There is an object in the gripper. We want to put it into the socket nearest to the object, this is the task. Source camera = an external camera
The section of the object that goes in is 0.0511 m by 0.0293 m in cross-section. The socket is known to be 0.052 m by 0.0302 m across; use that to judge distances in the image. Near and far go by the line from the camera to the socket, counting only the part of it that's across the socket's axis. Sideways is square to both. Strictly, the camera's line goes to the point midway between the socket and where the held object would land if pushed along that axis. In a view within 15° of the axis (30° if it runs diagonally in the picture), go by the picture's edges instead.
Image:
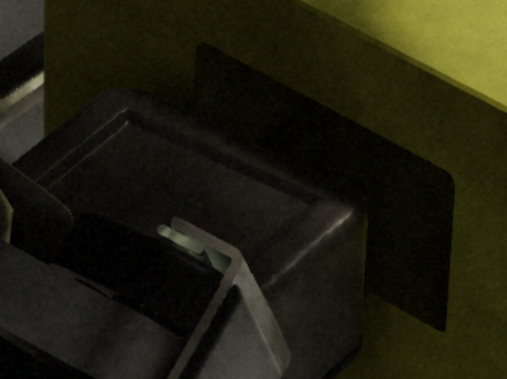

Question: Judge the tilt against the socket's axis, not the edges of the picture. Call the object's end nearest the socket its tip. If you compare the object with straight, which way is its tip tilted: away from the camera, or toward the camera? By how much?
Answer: Away from the camera, 2 degrees
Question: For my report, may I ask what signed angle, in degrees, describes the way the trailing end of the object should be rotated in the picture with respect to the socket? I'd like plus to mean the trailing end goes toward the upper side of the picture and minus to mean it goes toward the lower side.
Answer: +5°
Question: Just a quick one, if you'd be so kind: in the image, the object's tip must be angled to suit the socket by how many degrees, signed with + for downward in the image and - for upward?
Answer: +5°
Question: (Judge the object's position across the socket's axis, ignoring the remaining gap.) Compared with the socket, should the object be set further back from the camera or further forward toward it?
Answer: Further forward
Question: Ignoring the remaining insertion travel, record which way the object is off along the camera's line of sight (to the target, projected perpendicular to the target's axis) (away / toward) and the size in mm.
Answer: Away, 12.0 mm
